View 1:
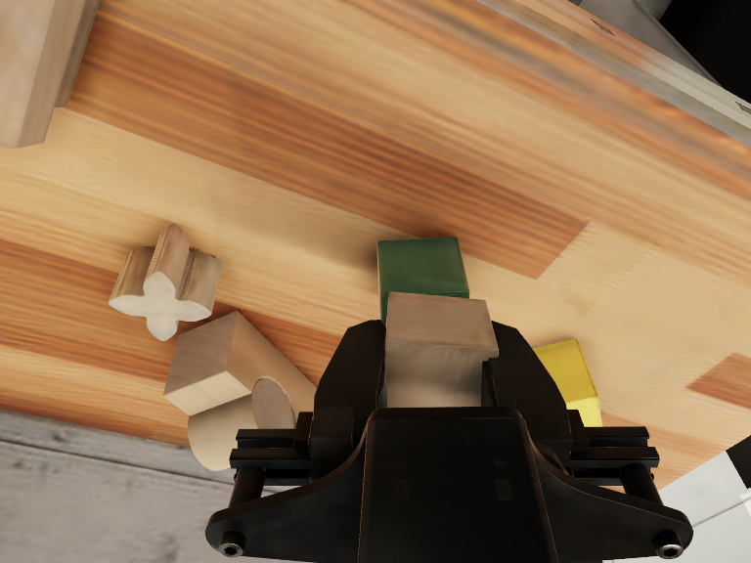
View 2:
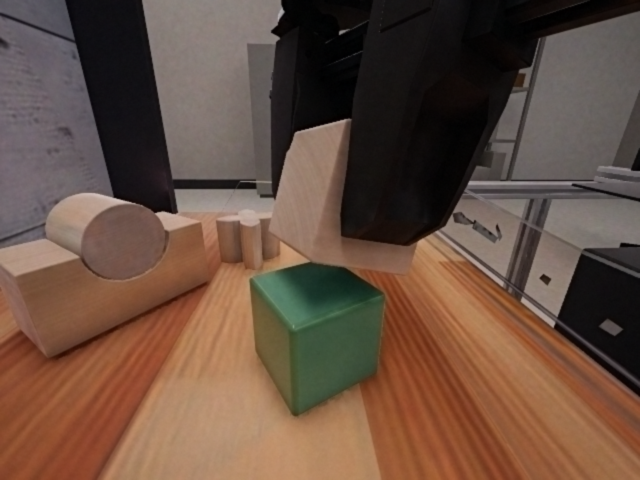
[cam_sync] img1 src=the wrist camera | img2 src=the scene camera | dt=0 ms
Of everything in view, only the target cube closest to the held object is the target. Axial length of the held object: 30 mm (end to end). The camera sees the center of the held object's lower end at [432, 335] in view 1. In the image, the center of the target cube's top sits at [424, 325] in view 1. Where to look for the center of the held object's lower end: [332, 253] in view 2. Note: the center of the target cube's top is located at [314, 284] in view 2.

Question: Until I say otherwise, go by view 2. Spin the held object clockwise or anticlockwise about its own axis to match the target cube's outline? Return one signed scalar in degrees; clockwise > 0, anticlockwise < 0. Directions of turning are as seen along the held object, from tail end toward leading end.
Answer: -6
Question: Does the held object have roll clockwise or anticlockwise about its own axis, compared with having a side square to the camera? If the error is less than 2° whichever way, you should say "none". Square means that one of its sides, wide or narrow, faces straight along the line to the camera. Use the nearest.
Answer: Anticlockwise
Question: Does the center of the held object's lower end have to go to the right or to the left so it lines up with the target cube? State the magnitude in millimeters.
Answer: Left, 4.9 mm
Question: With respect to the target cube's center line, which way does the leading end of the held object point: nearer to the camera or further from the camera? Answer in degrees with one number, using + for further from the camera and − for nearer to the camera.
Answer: -14
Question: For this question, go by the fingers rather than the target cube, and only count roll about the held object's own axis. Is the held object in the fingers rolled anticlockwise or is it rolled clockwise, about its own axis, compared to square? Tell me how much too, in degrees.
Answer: Clockwise, 7°
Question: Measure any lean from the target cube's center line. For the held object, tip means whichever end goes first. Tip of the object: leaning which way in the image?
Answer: Left
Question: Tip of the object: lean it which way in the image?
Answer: Right
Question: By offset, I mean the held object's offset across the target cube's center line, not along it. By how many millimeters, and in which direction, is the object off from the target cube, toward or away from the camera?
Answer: 1.5 mm away from the camera
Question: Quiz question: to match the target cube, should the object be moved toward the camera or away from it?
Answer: Toward it
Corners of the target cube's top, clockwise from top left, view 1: [380, 296], [471, 292], [464, 350], [382, 355]
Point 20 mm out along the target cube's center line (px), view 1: [430, 373]
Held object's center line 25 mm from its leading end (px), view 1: [435, 380]
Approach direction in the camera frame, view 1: [-0.04, -0.69, 0.72]
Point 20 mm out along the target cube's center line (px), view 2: [314, 215]
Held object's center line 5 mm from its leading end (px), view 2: [337, 236]
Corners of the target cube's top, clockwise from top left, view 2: [247, 275], [329, 255], [388, 293], [290, 329]
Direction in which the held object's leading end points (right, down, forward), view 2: [-0.25, 0.96, 0.12]
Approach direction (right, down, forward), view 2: [-0.01, 0.93, 0.36]
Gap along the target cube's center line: 8.8 mm
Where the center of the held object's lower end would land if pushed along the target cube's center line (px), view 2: [331, 281]
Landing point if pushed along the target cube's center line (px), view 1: [429, 314]
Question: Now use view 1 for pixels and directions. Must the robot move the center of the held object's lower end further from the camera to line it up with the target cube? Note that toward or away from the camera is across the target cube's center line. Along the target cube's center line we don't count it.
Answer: Yes
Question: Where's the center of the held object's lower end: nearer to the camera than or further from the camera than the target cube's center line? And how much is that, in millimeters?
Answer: Nearer, 4.8 mm
